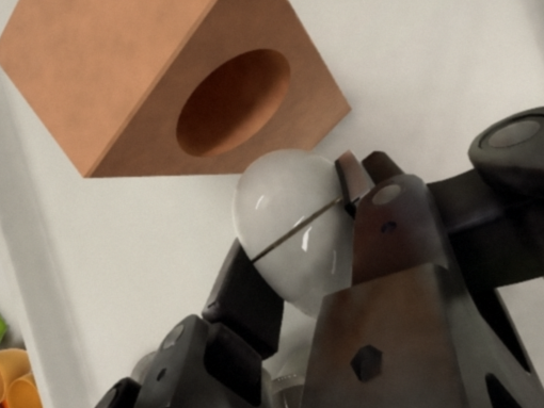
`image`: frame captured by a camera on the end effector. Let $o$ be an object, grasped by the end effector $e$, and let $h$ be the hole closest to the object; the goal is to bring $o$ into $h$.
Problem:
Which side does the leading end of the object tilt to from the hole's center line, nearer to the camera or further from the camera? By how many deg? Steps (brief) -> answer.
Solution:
If it were straight, the object would be seen about 71° from end-on
It's seen about 74° from end-on
Its back end leans 74 - 71 = 3° further from the camera, so its leading end points nearer to the camera
Answer: 3° nearer
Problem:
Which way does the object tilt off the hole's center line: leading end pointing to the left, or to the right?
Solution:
right
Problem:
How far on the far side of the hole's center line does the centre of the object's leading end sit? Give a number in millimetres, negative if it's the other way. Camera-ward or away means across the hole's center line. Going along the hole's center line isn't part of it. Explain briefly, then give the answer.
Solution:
Leading end at (258, 160), hole at (239, 109)
Gap along the axis ≈ 12.3 mm
Pushed straight in, it lands at (235, 134)
Its miss has a component of 15.8 px further from the camera
Scale that way ≈ 1.54 px/mm
Offset = 15.8 / 1.54 = 10.3 mm
Answer: 10.3
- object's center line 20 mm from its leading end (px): (293, 209)
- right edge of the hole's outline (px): (289, 66)
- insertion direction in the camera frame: [-0.66, -0.74, 0.15]
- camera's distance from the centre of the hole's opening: 8.7 cm
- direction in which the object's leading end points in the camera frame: [-0.59, -0.80, 0.10]
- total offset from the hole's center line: 11.9 mm
